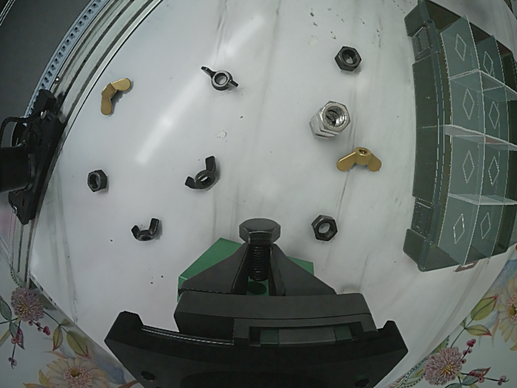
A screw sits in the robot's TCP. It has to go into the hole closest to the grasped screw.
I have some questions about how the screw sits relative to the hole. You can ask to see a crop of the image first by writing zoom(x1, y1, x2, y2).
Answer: zoom(220, 210, 340, 330)
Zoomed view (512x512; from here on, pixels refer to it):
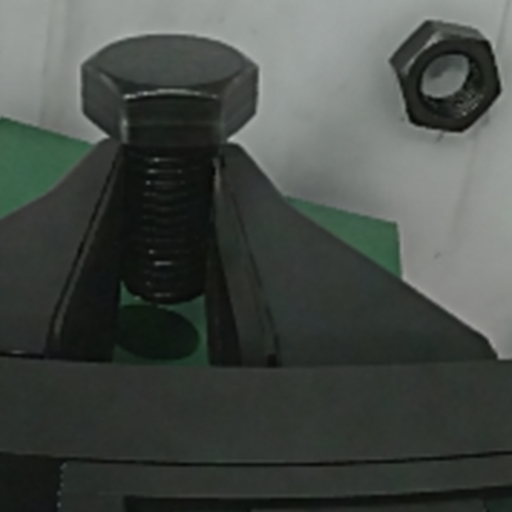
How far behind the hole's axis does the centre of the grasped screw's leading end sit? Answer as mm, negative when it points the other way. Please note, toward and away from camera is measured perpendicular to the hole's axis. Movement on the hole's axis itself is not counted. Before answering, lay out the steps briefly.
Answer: Leading end at [168, 282], hole at [152, 331]
Gap along the axis ≈ 11.7 mm
Pushed straight in, it lands at [153, 339]
Its miss has a component of 7.4 px toward the viewer
Scale that way ≈ 3.23 px/mm
Offset = 7.4 / 3.23 = 2.3 mm
Final answer: -2.3
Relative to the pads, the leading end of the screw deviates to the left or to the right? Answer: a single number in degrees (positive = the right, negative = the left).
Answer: 1
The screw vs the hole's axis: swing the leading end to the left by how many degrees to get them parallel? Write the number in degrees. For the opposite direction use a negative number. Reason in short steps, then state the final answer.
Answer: Leading end at [168, 282]
30 mm back along its center line: [171, 118]
If it were straight, that would be at [209, 119]
The difference has a component of 37.2 px to the left
At about 6.6 px/mm, that's 37.2 / 6.6 = 5.6 mm
Its tail end leans asin(5.6 / 30) = 11° that way, so its leading end points to the right
Final answer: 11
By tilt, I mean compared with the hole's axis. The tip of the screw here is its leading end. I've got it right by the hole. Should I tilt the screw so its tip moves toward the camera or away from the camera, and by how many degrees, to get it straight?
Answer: Tip toward the camera, 4°
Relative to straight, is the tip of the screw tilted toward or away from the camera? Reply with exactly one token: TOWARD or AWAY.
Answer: AWAY
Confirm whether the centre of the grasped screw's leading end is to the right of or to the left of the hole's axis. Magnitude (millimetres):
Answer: 0.5 mm right
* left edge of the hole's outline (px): [105, 319]
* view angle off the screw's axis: 56°
